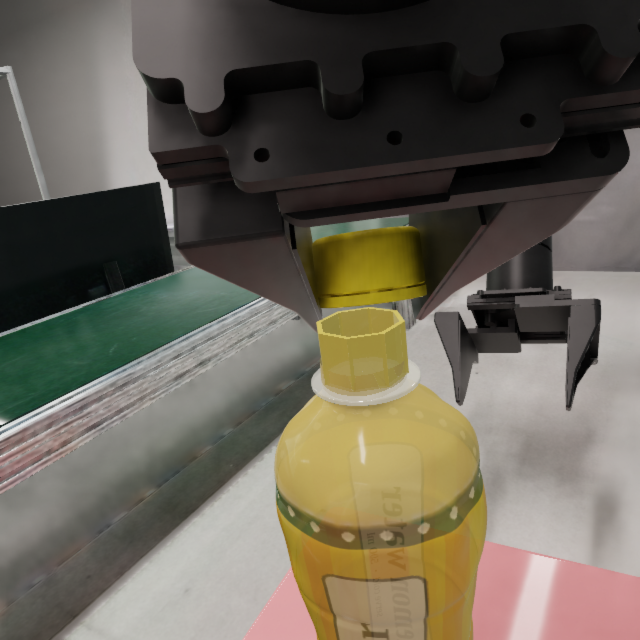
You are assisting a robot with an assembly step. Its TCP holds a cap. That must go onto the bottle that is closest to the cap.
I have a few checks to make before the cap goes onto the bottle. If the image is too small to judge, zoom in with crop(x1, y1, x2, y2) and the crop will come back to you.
crop(250, 150, 480, 380)
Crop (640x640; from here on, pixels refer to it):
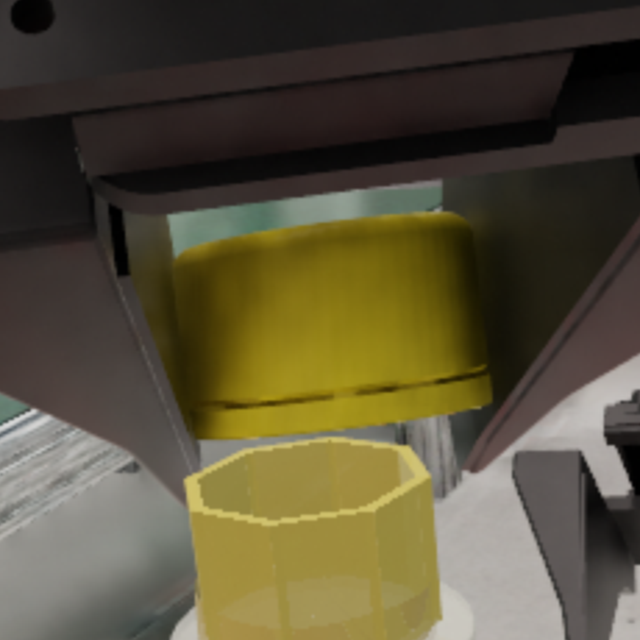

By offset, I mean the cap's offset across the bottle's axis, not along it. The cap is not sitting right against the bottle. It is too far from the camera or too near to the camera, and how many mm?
Too far from the camera, by 4.5 mm.

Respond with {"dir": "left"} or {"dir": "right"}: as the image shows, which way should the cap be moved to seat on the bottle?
{"dir": "left"}

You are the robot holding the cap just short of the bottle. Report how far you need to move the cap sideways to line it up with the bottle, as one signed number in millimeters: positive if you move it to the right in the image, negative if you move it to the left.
-4.4 mm

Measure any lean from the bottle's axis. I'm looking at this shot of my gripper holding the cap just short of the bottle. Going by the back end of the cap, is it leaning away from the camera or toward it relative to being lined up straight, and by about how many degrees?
Away from the camera, 13.5°

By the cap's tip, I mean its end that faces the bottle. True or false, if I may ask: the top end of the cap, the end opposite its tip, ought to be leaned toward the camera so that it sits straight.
True

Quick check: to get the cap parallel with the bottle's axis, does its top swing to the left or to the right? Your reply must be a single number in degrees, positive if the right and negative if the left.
0.9

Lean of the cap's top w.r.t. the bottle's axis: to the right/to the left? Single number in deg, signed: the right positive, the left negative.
-0.9
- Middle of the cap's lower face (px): [340, 419]
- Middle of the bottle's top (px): [303, 477]
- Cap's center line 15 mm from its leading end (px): [323, 277]
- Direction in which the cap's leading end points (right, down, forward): [0.13, 0.99, 0.09]
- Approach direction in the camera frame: [0.13, 0.94, 0.32]
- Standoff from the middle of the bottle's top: 4.5 mm
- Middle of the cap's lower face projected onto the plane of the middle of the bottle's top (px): [344, 459]
